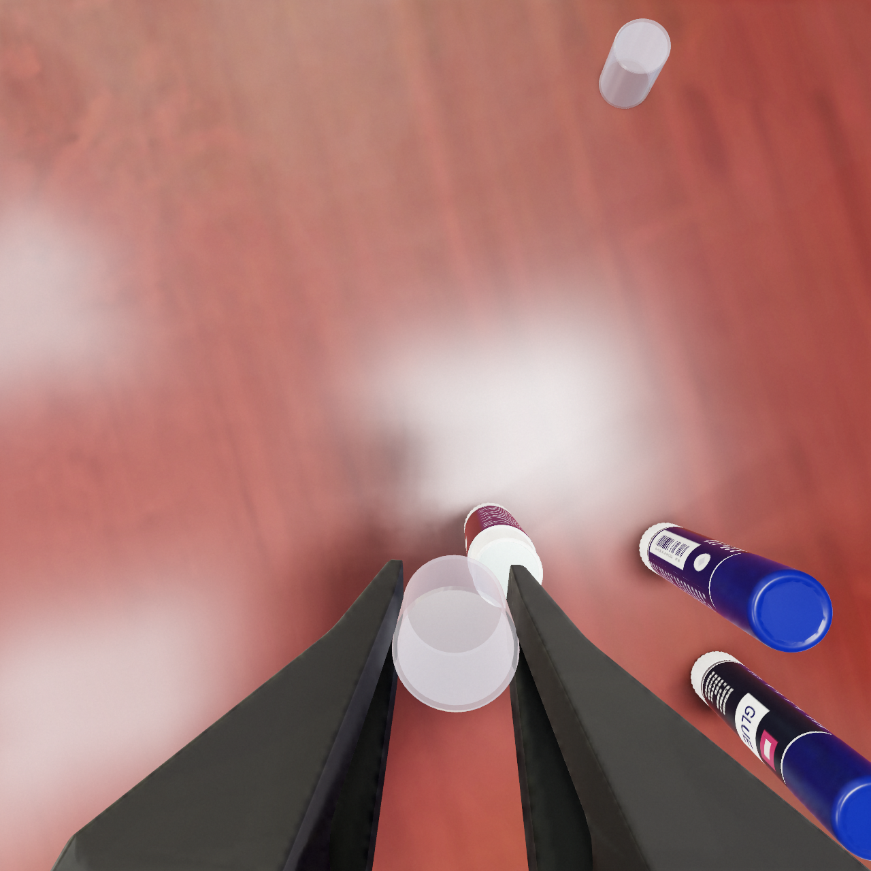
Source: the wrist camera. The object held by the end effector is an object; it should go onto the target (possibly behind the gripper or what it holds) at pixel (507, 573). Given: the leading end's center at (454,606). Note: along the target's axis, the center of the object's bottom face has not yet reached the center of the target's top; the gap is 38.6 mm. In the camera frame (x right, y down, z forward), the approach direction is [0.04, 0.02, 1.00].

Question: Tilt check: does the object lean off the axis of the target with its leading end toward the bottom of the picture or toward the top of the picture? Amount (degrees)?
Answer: Up, 2 deg
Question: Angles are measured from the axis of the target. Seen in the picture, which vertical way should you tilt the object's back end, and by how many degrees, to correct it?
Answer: Up, 2°
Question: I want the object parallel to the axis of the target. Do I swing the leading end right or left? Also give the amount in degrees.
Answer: Right, 1 deg
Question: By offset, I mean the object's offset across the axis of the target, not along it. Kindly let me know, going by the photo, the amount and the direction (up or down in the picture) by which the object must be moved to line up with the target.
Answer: Down, 1.6 mm
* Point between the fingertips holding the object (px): (455,582)
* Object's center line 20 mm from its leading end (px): (455,640)
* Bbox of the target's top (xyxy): [472, 538, 543, 609]
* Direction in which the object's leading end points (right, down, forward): [0.02, -0.02, 1.00]
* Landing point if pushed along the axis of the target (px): (454,567)
